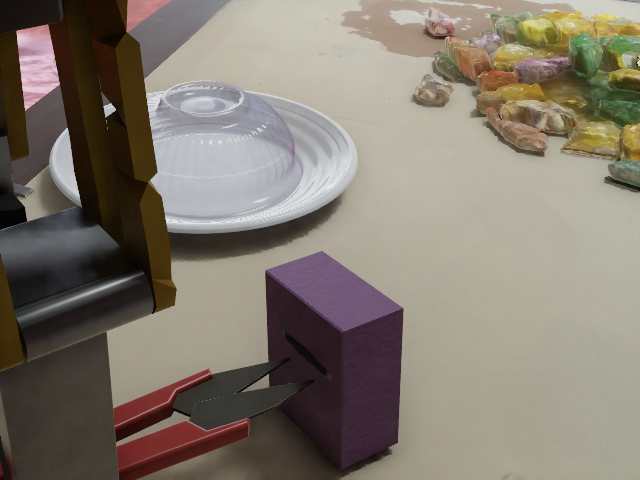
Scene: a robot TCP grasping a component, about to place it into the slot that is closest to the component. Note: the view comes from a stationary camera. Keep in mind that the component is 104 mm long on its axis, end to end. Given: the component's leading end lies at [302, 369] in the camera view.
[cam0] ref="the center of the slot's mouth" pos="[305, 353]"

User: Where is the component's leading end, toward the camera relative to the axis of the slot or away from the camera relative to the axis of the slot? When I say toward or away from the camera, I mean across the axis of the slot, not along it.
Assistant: Toward
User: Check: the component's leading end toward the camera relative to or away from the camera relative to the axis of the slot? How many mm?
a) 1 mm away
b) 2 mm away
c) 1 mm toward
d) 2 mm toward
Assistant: d
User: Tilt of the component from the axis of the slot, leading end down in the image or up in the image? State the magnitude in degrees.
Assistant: Down, 0.5°
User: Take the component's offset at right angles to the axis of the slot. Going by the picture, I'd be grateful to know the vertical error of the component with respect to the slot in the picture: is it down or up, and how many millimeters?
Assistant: Down, 4 mm
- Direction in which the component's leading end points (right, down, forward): [0.83, -0.27, 0.48]
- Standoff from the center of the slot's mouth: 4 mm
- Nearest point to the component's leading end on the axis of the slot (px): [293, 357]
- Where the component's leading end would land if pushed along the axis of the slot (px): [313, 364]
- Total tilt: 0.7°
